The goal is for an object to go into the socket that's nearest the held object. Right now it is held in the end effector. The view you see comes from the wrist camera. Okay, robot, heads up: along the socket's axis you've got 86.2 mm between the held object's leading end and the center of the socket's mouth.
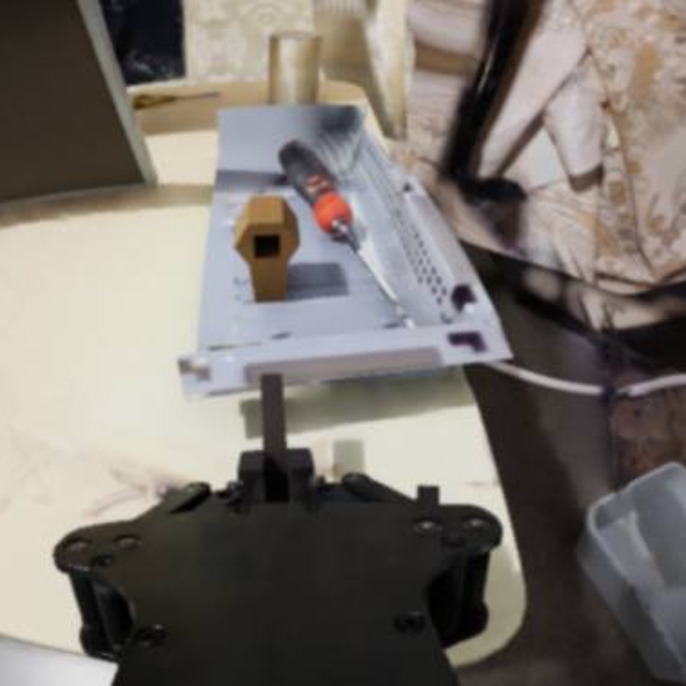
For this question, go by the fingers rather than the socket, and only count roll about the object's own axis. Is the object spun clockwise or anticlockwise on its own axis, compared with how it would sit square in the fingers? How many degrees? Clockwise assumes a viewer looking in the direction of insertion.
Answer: Hard to tell from this view: probably between 19 degrees clockwise and 11 degrees anticlockwise. I'd look again from closer, or from another side.
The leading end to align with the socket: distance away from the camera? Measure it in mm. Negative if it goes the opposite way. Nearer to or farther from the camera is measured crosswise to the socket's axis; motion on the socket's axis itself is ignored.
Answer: 2
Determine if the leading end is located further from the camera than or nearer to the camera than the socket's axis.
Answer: nearer
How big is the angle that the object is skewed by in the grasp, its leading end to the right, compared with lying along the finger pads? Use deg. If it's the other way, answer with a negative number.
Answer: 1
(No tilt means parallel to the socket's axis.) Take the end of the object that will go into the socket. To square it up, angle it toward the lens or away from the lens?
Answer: Away from the lens
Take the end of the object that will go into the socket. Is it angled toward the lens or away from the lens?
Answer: Toward the lens
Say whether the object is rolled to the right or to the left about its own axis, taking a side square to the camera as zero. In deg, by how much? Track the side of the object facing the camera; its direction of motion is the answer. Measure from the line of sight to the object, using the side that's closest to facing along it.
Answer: Can't tell exactly from this view: somewhere between 21 degrees left and 9 degrees right. A closer look or another angle would help.
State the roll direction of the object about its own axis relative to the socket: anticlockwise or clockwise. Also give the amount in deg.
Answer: Can't tell exactly from this view: probably between 19 degrees clockwise and 11 degrees anticlockwise. I'd look again from closer, or from another side.
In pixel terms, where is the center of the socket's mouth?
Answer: (266, 246)
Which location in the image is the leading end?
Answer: (271, 379)
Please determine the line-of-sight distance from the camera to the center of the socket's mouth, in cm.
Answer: 23.4 cm
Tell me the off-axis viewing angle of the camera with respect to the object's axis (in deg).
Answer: 60 degrees
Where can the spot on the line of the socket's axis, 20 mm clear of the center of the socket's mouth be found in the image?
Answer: (266, 271)
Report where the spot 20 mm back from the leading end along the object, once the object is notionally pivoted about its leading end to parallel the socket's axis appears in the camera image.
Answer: (272, 425)
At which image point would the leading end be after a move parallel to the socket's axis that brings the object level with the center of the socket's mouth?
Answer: (270, 243)
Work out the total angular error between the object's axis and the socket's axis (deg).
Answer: 9 degrees
